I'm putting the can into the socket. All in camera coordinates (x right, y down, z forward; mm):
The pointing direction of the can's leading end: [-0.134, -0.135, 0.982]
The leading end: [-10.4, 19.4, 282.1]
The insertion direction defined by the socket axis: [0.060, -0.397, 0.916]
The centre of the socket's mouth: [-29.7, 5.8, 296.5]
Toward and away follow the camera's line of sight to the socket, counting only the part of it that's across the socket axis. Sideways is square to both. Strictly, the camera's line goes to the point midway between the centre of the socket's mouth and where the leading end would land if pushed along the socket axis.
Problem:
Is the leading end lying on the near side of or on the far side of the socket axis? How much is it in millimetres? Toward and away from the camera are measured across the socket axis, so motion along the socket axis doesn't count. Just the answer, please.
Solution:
1 mm to the far side

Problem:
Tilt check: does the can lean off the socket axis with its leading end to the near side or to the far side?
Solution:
Far side

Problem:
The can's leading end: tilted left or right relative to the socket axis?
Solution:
Left

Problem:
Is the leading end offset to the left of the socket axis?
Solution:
No
